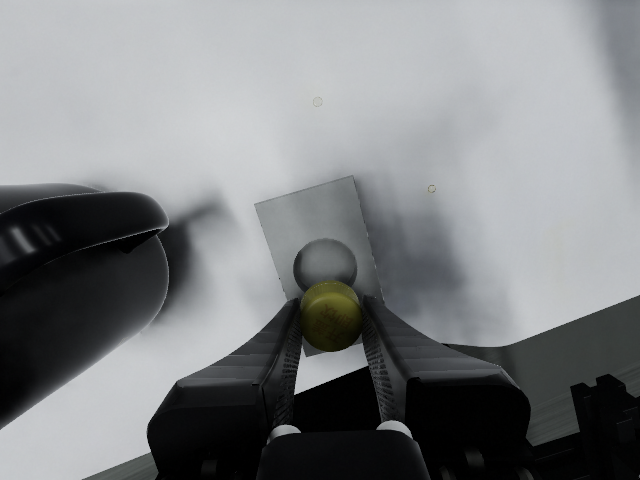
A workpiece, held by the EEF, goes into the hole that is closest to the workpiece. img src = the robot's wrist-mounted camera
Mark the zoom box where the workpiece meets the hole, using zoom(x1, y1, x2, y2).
zoom(200, 200, 430, 430)
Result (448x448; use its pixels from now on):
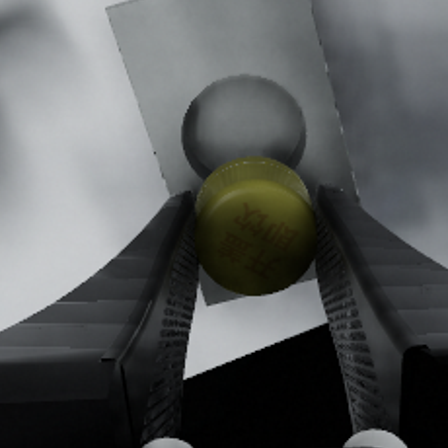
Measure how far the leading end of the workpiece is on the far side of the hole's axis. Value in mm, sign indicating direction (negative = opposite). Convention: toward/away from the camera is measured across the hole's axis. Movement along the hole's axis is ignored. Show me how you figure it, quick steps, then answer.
Leading end at [253, 210], hole at [244, 136]
Gap along the axis ≈ 5.2 mm
Pushed straight in, it lands at [252, 201]
Its miss has a component of 65.6 px away from the camera
Scale that way ≈ 3.37 px/mm
Offset = 65.6 / 3.37 = 19.5 mm
Final answer: 19.5
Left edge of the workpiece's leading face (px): [195, 214]
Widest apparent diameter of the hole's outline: 125 px
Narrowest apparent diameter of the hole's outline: 119 px
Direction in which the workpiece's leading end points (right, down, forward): [-0.01, -0.18, 0.98]
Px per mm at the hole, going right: 3.7
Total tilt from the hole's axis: 2°
